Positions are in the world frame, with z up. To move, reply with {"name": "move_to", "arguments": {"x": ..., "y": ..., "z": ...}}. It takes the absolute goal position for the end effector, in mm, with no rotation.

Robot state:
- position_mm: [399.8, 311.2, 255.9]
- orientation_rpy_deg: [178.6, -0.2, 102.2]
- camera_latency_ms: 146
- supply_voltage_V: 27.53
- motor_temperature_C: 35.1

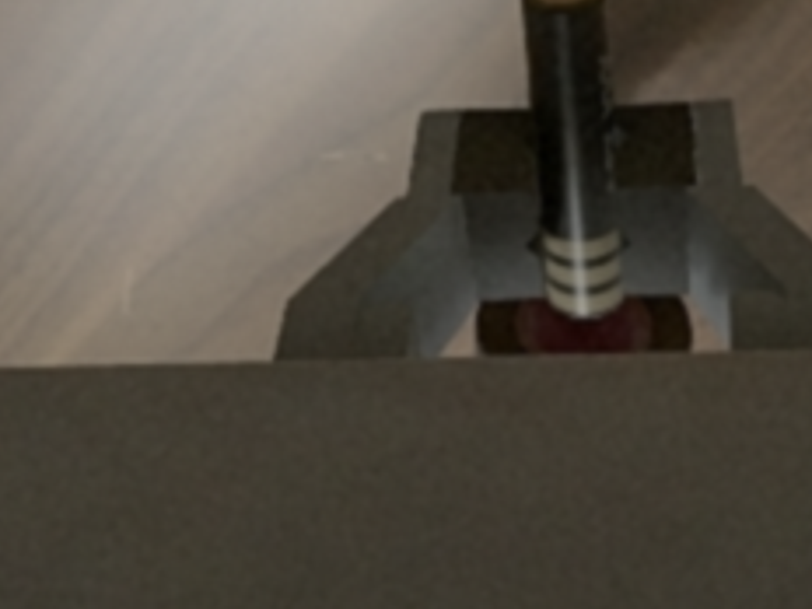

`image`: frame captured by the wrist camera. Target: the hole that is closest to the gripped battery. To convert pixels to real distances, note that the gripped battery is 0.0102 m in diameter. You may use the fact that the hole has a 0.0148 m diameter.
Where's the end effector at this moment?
[399.8, 311.2, 255.9]
